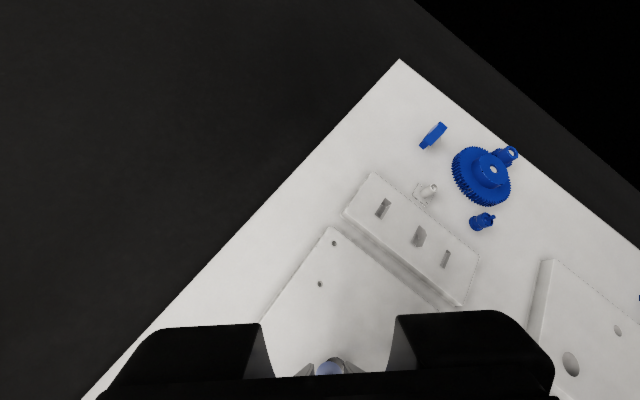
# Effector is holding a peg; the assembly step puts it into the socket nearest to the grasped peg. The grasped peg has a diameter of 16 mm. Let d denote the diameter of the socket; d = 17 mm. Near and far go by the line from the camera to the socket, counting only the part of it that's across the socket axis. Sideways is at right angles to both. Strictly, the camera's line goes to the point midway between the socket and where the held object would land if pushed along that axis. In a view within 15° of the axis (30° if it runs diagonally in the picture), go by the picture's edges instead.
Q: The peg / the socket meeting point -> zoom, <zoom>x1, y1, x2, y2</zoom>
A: <zoom>300, 300, 400, 400</zoom>
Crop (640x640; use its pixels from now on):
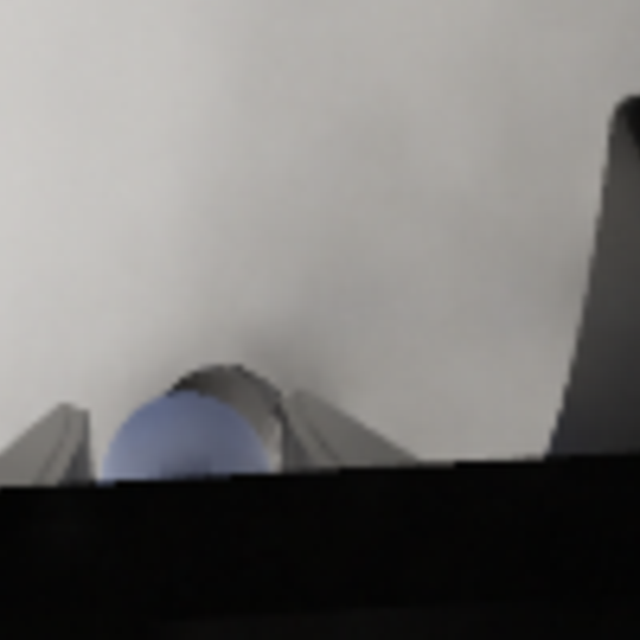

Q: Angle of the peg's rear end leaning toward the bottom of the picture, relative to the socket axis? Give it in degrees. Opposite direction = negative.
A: 10

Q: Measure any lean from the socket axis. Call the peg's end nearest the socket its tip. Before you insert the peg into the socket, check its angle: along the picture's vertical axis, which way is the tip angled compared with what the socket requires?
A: Up

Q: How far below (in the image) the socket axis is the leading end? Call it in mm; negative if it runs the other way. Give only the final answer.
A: 2.8

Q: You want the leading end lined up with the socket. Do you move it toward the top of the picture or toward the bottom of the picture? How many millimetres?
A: 2.8 mm up

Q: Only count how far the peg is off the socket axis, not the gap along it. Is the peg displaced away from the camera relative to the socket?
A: No
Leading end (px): (186, 491)
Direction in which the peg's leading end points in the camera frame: [0.01, 0.35, 0.94]
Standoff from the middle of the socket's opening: 4.5 mm
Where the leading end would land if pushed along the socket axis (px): (170, 482)
